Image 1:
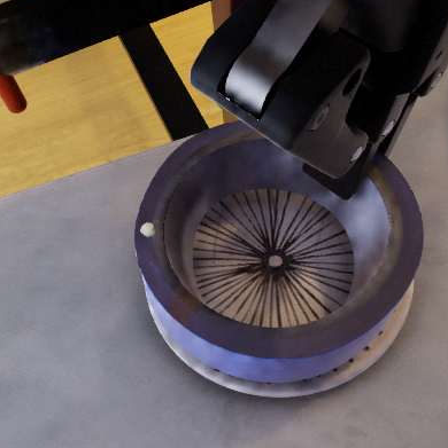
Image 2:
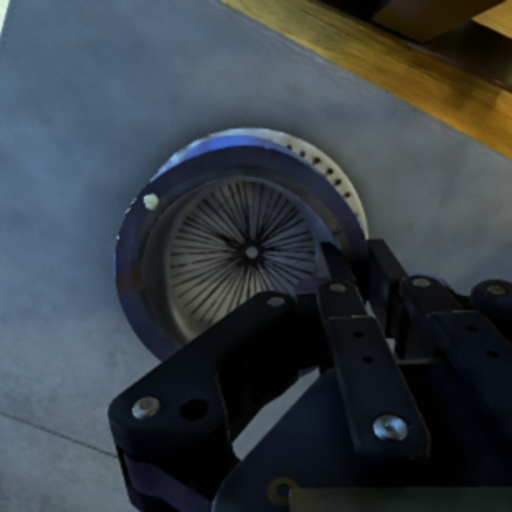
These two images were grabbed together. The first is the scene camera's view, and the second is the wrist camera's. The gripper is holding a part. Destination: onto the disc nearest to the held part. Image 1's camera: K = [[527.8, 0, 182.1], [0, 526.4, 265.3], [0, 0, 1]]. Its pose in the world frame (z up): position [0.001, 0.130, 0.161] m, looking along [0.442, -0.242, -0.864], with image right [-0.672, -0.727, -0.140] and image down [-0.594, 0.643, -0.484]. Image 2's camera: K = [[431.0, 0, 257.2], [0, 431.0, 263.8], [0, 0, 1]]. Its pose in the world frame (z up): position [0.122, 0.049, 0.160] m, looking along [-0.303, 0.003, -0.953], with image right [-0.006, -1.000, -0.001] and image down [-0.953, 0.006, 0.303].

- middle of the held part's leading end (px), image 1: (267, 254)
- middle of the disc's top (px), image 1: (273, 261)
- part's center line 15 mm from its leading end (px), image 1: (268, 234)
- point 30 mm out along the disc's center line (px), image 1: (274, 219)
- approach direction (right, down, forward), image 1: [0.14, 0.48, 0.86]
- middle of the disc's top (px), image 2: (250, 251)
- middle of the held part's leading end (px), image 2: (243, 256)
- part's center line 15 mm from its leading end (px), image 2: (241, 268)
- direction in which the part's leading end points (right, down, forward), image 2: [0.02, -0.34, 0.94]
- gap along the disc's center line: 8.4 mm
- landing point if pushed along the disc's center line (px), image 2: (244, 250)
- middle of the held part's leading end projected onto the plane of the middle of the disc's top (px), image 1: (267, 265)

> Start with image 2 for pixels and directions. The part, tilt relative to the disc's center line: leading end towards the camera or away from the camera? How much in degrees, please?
2° towards

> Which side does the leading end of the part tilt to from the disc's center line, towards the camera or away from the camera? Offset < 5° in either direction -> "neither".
neither

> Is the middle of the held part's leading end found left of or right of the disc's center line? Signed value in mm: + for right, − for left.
-2.9

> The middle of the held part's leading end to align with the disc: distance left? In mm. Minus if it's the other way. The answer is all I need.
-2.9

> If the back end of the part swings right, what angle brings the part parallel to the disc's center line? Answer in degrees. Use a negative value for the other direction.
1
